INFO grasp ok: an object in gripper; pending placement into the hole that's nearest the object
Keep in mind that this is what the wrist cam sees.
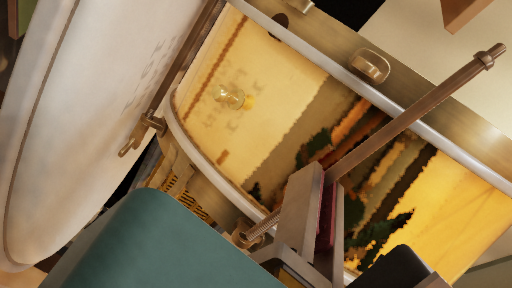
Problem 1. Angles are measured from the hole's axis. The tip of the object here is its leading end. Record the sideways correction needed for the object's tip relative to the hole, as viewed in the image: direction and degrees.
Right, 15°
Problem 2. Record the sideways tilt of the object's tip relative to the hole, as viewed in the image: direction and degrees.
Left, 15°
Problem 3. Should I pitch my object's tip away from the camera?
No.
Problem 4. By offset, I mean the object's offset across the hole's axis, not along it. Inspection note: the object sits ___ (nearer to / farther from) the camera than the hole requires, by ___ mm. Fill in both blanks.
Nearer to, 9.7 mm
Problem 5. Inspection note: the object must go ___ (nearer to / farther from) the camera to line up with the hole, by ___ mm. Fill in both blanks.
Farther from, 9.7 mm
